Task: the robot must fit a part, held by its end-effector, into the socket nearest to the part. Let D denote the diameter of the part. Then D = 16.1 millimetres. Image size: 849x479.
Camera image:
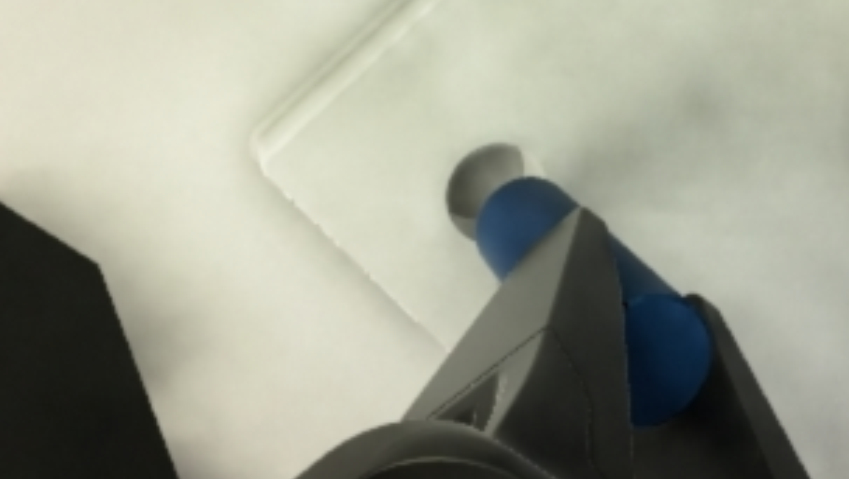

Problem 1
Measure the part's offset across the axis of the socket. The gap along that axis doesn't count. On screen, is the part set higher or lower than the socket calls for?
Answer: lower
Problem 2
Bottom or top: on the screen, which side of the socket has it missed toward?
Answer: bottom
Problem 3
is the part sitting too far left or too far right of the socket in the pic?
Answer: too far right
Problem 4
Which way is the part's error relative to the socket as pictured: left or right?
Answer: Right
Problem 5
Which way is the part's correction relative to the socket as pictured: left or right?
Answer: Left
